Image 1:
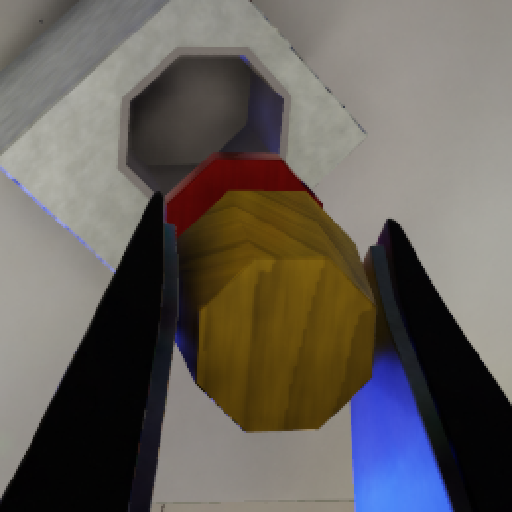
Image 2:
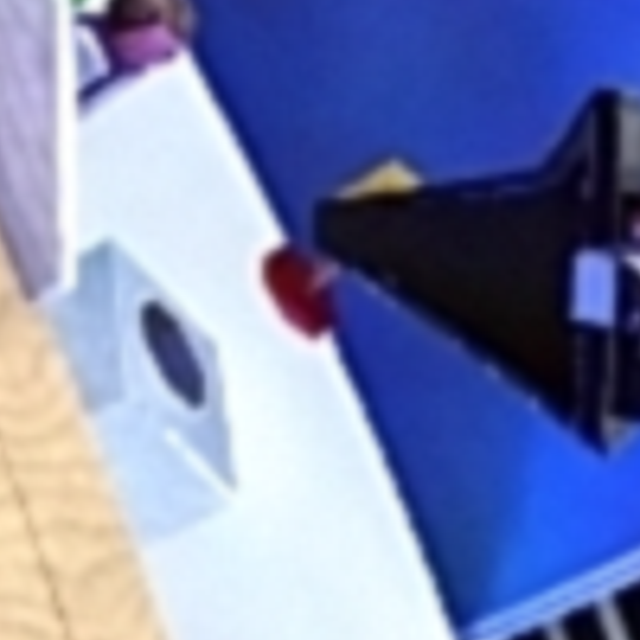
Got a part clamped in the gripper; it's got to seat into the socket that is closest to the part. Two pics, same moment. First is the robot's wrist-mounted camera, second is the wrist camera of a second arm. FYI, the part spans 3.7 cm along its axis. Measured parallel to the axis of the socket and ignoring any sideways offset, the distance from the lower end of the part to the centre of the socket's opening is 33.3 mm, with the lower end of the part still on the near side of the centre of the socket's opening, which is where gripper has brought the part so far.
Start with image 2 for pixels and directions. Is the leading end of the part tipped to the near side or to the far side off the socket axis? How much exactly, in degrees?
Far side, 9°

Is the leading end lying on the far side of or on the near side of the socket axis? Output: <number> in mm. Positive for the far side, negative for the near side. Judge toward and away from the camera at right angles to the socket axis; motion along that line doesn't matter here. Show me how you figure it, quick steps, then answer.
Image 2: leading end at (293, 297), socket at (174, 354)
Image 1: leading end at (240, 227), socket at (206, 131)
Let g be the gap along the axis, d the offset away from image 2's camera, and s the offset downward in image 2
s ≈ 1.9 mm
In image 2 it looks 29.9 mm out along the axis: 0.94 g + 0.35 d = 29.9
In image 1 it looks -4.0 mm across the axis (right is positive): 0.81 d - 0.59 s = -4.0
Solving: g = 33.1 mm, d = -3.6 mm
So: -3.6

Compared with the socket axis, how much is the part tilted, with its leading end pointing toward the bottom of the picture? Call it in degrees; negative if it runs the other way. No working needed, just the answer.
7
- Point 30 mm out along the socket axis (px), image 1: (258, 202)
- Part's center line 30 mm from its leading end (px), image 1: (276, 317)
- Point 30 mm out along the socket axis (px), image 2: (281, 293)
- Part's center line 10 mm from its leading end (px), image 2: (325, 272)
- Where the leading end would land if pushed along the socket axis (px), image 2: (173, 364)
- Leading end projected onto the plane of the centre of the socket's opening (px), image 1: (185, 143)

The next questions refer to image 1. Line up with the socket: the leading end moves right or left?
Right

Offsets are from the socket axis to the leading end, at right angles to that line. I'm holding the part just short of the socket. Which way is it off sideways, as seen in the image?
Left.
